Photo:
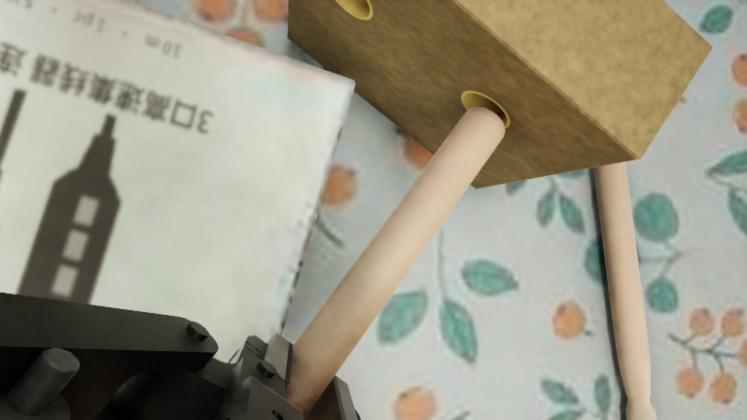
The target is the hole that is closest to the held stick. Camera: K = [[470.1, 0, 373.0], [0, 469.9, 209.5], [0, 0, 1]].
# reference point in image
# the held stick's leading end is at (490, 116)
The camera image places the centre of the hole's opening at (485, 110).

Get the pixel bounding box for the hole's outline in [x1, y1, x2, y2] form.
[464, 93, 507, 126]
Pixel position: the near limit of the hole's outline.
(491, 100)
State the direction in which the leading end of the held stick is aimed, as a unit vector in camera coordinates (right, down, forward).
[0.59, -0.78, 0.21]
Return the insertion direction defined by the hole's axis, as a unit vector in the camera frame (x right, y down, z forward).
[0.59, -0.80, 0.14]
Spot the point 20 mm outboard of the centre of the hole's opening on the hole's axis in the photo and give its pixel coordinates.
(454, 152)
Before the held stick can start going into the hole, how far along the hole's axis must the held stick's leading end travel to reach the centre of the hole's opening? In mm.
1.8 mm
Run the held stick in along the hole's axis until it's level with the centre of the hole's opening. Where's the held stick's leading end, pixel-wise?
(493, 112)
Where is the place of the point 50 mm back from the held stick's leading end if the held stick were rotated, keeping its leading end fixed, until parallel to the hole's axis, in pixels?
(411, 227)
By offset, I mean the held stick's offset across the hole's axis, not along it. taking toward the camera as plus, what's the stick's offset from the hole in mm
+2.3 mm
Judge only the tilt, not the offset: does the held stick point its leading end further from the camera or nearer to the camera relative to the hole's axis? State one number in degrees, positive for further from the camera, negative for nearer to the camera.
+4
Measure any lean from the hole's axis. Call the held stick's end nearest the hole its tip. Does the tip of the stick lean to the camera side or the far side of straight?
It leans to the far side, by 4°.
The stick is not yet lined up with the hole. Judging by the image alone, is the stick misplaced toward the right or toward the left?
Toward the right
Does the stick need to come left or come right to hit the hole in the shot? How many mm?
Left, 2.9 mm
